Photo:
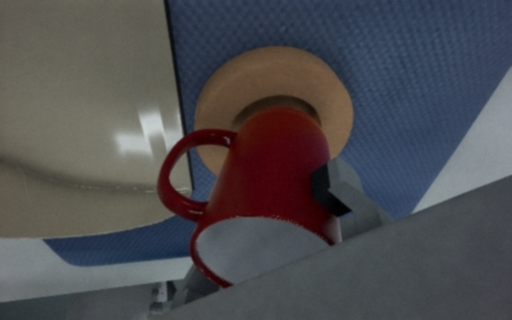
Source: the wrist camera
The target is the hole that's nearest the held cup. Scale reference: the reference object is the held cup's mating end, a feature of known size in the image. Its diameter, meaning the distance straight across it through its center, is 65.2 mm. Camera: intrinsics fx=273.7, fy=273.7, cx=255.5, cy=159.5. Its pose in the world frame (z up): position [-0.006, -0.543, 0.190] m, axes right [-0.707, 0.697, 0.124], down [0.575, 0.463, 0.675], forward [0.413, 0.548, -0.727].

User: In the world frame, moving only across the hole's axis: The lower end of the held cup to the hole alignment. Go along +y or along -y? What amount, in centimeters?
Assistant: 0.2 cm -y
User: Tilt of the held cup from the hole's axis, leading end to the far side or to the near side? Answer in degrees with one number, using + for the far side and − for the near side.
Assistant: 9
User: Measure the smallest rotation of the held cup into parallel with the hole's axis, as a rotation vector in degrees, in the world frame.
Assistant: [-14, -8, 0]
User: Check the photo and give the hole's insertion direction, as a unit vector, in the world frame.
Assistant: [0.00, 0.00, -1.00]
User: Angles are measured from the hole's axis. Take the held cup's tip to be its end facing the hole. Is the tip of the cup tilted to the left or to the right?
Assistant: The tip is tilted to the right.
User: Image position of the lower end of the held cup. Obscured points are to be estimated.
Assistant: x=281, y=144
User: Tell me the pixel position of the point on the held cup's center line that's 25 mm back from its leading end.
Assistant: x=278, y=166
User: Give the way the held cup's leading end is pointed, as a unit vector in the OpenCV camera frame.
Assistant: [0.15, -0.62, 0.77]
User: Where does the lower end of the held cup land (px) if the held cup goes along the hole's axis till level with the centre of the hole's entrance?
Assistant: x=278, y=136
